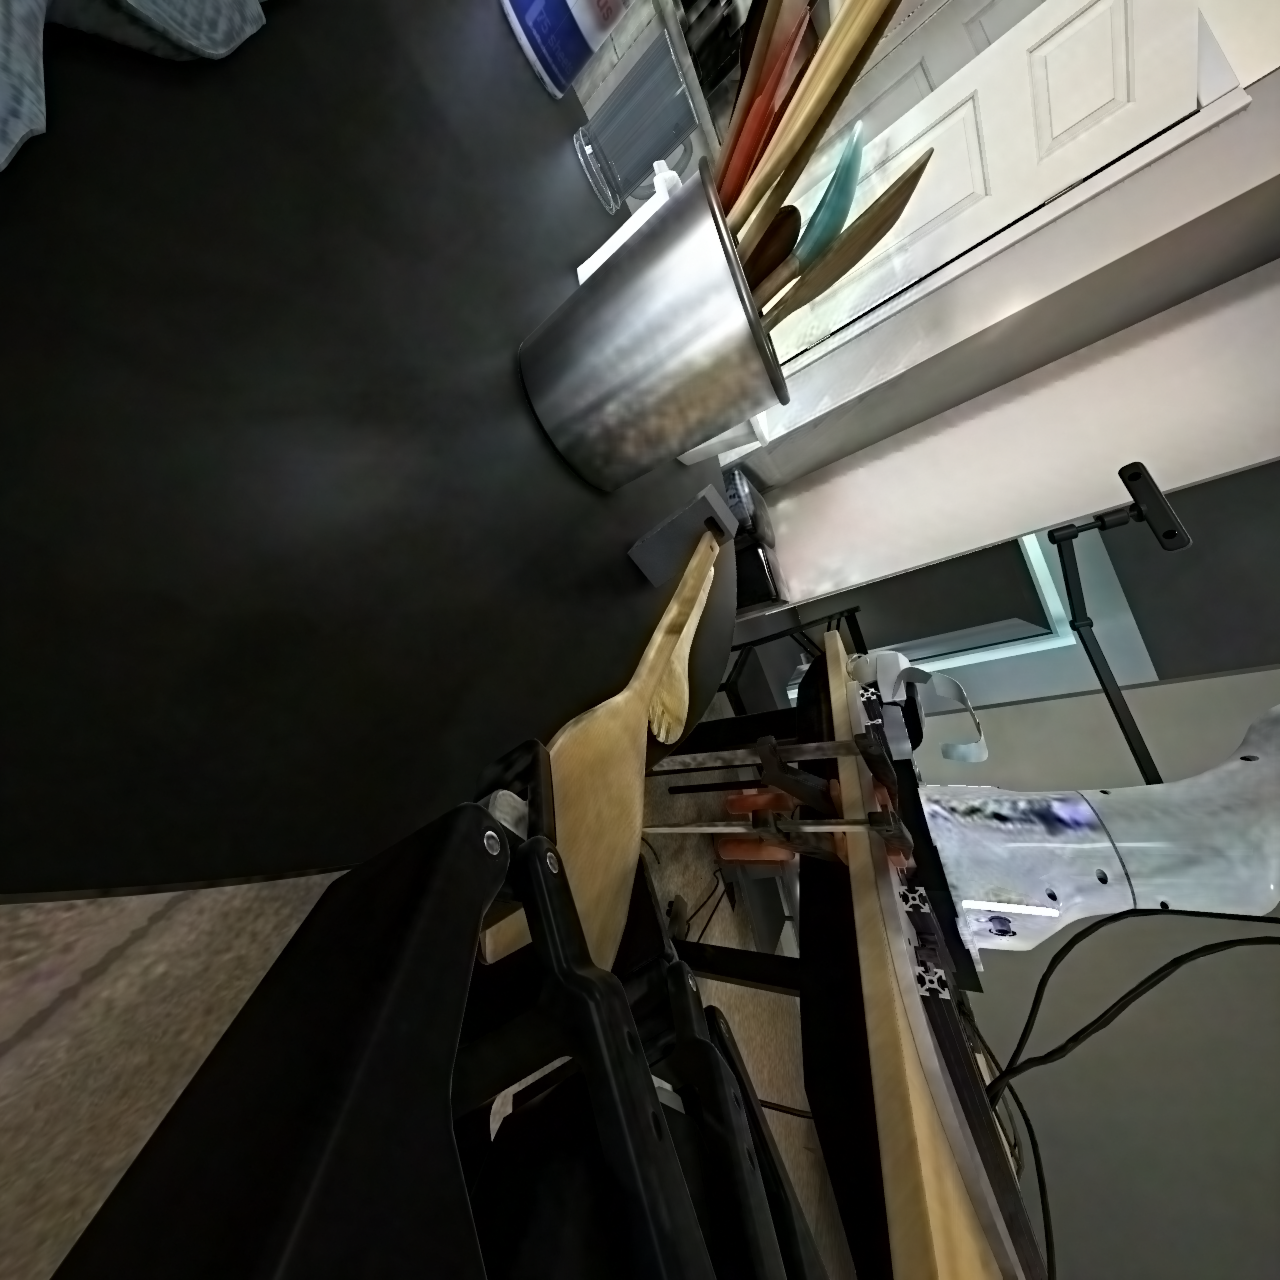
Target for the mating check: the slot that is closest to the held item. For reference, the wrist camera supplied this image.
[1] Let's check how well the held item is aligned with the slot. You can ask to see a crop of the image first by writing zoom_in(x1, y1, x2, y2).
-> zoom_in(660, 500, 760, 600)
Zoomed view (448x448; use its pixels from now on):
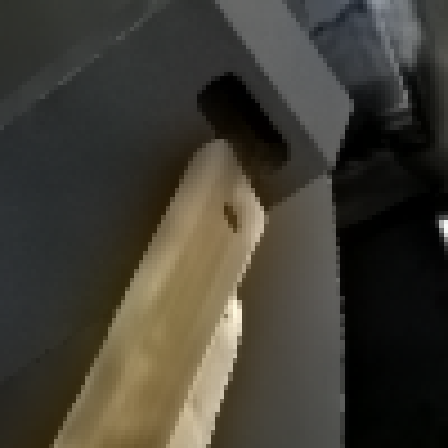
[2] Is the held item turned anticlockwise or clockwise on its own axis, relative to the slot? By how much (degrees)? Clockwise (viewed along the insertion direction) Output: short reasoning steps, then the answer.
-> Across its leading end, its midline runs from (209, 140) to (254, 227)
Matched to the slot, that would run from (203, 144) to (261, 223)
So it's rolled about 9° clockwise
Final answer: 9 deg clockwise
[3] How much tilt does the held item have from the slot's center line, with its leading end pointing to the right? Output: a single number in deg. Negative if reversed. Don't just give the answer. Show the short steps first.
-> Leading end at (232, 184)
50 mm back along its center line: (182, 295)
If it were straight, that would be at (185, 295)
The difference has a component of 2.2 px to the left
At about 6.1 px/mm, that's 2.2 / 6.1 = 0.4 mm
Its rear end leans asin(0.4 / 50) = 0° that way
Final answer: 0
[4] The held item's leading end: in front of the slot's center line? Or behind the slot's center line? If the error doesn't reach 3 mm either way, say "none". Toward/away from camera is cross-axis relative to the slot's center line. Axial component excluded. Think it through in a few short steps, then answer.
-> Leading end at (232, 184), slot at (243, 126)
Gap along the axis ≈ 1.1 mm
Pushed straight in, it lands at (233, 182)
Its miss has a component of 54.8 px away from the viewer
Scale that way ≈ 5.28 px/mm
Offset = 54.8 / 5.28 = 10.4 mm
Final answer: behind
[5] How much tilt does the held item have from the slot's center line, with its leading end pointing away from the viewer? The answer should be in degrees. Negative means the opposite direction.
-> 0
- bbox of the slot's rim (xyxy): [197, 74, 289, 177]
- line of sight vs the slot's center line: 21 deg
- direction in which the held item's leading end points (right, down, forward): [0.30, -0.56, 0.77]
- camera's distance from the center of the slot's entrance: 34.2 cm
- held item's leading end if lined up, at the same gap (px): (242, 128)
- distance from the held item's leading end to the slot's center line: 10.6 mm
